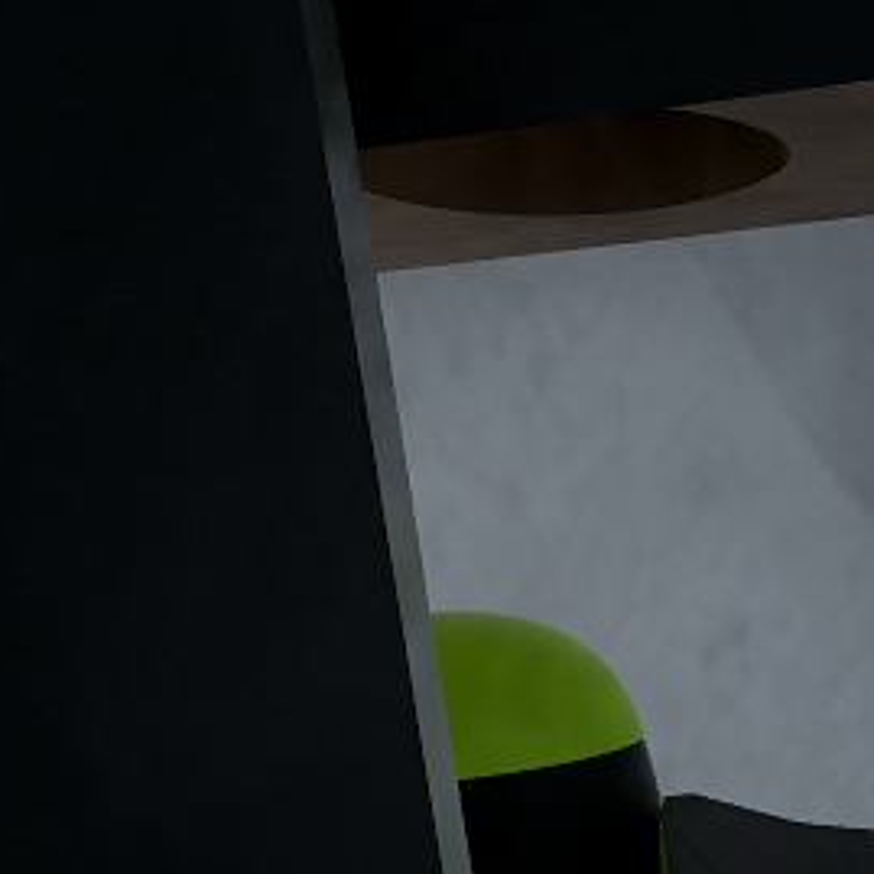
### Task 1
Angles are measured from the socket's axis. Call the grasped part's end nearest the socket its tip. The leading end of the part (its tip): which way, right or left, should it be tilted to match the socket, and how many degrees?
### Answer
Right, 5.2°
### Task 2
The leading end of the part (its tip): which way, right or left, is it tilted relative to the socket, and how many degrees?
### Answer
Left, 5.2°
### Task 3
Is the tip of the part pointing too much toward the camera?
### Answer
Yes
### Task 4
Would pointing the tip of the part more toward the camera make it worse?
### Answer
Yes
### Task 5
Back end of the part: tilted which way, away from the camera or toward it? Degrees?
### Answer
Away from the camera, 8.3°
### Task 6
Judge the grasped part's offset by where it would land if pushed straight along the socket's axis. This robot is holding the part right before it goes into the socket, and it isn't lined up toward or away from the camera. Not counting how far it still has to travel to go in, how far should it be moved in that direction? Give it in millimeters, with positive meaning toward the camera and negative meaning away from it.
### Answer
+4.0 mm
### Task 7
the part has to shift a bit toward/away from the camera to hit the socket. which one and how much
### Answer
toward, 4.0 mm
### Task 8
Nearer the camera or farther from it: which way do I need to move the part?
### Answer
Nearer the camera.
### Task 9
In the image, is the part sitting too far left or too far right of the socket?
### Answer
Left
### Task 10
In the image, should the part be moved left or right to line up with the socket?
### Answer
Right
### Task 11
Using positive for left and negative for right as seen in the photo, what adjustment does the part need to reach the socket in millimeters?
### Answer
-8.9 mm
